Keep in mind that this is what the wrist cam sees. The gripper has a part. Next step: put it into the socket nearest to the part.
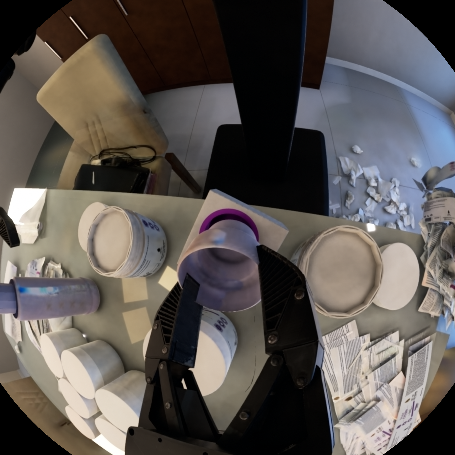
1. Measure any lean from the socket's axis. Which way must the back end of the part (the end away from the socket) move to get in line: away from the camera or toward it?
Toward it
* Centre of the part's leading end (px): [231, 241]
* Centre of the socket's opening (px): [228, 238]
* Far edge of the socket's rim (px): [222, 260]
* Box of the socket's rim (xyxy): [203, 213, 253, 261]
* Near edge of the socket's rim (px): [235, 214]
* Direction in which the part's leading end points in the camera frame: [0.14, -0.46, 0.88]

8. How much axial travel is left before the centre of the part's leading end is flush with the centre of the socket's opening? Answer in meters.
Unclear from this far: roughly 0.0000 to 0.0130 m. A closer look would help.
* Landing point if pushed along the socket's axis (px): [231, 239]
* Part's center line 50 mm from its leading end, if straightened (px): [225, 263]
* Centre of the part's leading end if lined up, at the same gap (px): [227, 240]
